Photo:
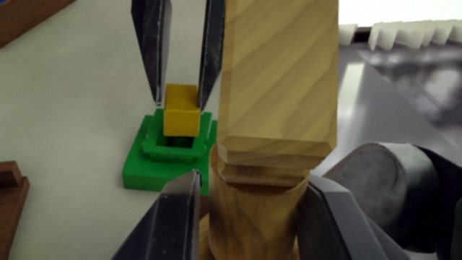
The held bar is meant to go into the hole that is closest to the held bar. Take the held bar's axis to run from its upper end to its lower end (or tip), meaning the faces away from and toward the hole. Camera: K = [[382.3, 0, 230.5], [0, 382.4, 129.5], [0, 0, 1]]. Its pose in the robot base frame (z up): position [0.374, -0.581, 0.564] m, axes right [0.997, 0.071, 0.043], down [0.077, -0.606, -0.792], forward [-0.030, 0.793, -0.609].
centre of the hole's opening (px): (178,129)
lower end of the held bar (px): (180,121)
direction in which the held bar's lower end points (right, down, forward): [-0.12, 0.82, 0.55]
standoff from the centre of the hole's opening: 4 mm
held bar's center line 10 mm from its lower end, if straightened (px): (180,104)
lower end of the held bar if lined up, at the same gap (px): (178,123)

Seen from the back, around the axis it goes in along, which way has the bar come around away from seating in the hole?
Counterclockwise

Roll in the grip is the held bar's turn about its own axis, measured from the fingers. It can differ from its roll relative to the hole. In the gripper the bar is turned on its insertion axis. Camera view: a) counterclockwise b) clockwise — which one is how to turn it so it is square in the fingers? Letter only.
b

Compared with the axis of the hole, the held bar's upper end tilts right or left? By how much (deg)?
right, 5°

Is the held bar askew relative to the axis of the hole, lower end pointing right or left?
left

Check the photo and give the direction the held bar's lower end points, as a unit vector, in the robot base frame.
[-0.07, -0.07, -1.00]

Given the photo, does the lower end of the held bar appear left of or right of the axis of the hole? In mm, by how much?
right, 1 mm

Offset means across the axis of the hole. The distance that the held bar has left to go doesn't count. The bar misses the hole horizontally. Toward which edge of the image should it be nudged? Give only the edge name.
left

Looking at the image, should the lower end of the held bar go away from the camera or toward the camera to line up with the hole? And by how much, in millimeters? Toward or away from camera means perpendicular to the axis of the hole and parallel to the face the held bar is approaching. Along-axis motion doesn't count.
toward, 1 mm

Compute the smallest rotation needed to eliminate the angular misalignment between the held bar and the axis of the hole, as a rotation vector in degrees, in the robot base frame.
[4, -4, 0]

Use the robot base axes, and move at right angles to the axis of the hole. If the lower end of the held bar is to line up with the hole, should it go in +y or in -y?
-y
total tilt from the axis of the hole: 6°
